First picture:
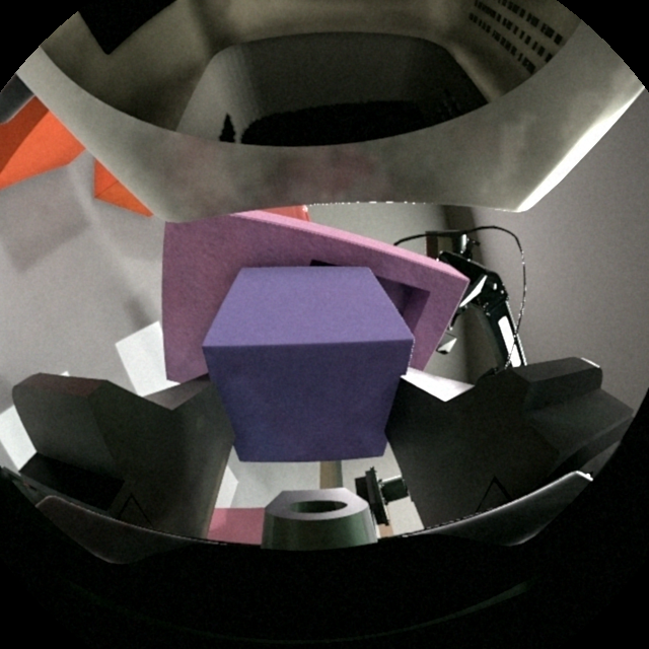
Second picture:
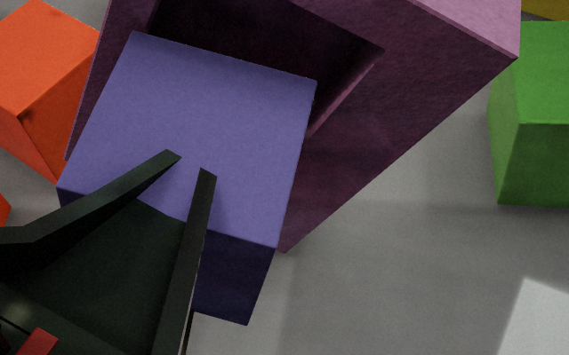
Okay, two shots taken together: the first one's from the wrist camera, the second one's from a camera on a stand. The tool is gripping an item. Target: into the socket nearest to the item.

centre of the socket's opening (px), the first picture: [356, 332]
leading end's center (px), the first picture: [307, 323]
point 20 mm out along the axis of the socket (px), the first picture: [363, 354]
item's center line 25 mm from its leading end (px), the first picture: [308, 353]
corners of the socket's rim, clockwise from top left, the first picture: [311, 258], [433, 292], [387, 385], [283, 368]
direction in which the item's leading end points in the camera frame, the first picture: [-0.07, -0.50, 0.86]
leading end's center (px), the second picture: [217, 113]
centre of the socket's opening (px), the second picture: [245, 66]
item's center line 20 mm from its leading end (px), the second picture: [200, 158]
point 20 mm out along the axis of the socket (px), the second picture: [227, 114]
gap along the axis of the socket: 1 mm
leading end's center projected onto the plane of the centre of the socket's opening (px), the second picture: [218, 110]
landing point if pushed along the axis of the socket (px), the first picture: [307, 322]
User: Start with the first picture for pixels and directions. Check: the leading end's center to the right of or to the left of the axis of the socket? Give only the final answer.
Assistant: left
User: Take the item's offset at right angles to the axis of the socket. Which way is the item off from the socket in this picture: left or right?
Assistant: left
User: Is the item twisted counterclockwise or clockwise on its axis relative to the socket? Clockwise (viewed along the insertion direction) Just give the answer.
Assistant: counterclockwise
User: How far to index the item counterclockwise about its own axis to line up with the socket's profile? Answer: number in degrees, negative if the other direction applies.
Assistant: -14
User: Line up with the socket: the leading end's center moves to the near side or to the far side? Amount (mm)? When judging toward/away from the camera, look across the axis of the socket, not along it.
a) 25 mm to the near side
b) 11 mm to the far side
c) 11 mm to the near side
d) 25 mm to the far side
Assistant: b
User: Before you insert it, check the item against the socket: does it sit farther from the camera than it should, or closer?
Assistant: Closer
